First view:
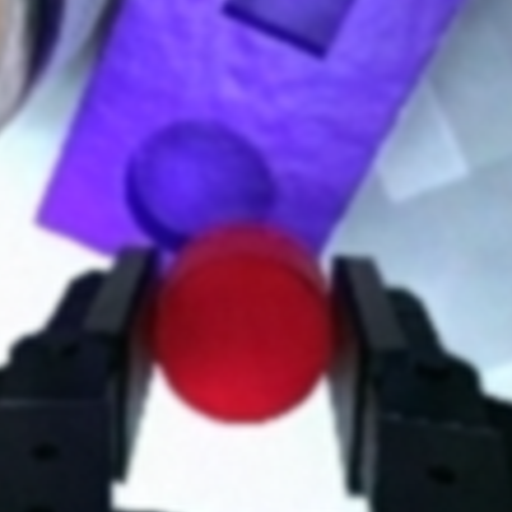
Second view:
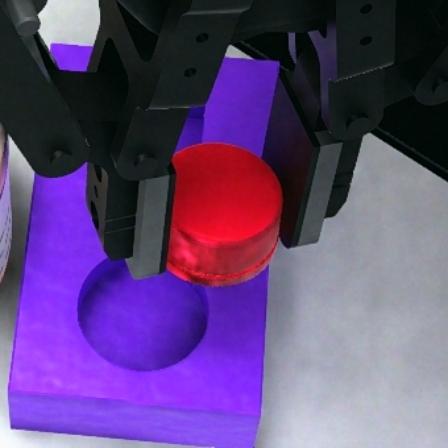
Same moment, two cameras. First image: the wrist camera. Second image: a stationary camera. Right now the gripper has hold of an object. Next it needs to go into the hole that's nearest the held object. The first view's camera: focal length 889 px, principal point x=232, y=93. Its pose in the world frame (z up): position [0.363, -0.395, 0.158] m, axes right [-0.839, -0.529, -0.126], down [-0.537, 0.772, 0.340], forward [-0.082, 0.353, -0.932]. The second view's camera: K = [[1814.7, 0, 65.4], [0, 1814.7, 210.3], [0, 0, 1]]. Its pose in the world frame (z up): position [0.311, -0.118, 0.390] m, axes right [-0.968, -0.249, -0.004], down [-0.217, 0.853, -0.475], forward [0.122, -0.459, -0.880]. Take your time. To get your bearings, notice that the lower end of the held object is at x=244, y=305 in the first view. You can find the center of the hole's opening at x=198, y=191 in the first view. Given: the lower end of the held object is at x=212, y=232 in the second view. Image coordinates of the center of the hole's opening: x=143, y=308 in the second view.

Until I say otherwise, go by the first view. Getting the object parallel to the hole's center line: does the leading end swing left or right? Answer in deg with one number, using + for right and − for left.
2.6
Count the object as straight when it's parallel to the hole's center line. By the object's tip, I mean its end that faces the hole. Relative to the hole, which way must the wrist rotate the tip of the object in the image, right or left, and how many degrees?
Right, 2.6 degrees
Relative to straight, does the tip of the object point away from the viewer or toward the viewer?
away
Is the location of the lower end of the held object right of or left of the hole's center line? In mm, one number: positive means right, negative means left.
14.6
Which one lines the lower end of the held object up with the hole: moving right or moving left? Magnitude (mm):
left, 14.6 mm
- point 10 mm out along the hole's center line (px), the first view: x=190, y=213
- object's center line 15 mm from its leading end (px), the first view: x=242, y=344
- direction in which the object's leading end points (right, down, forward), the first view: [0.03, -0.18, 0.98]
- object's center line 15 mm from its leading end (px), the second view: x=218, y=190
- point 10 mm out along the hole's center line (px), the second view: x=144, y=290
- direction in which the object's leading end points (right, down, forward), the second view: [-0.03, 0.63, 0.77]
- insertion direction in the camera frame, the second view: [0.00, 0.48, 0.88]
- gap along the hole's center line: 37.1 mm
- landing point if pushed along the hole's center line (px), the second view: x=202, y=303
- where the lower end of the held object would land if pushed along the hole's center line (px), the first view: x=264, y=208
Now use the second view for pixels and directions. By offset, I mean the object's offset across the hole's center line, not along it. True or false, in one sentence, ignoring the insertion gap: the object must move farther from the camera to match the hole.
False, it must not move farther from the camera.
